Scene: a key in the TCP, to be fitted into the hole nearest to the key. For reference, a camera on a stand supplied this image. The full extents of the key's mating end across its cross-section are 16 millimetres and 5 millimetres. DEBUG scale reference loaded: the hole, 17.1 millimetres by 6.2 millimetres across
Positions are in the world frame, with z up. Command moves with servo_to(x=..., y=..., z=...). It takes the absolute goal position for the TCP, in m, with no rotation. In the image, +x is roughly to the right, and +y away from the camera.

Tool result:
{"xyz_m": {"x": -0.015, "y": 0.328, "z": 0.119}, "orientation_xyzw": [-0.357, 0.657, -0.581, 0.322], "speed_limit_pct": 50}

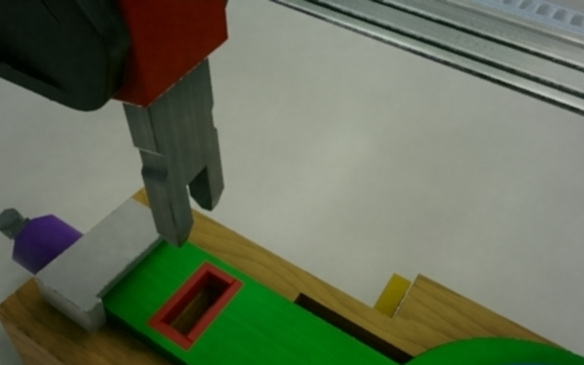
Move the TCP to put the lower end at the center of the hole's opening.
servo_to(x=-0.014, y=0.330, z=0.090)

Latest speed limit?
50%

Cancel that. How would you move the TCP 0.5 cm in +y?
servo_to(x=-0.015, y=0.333, z=0.119)
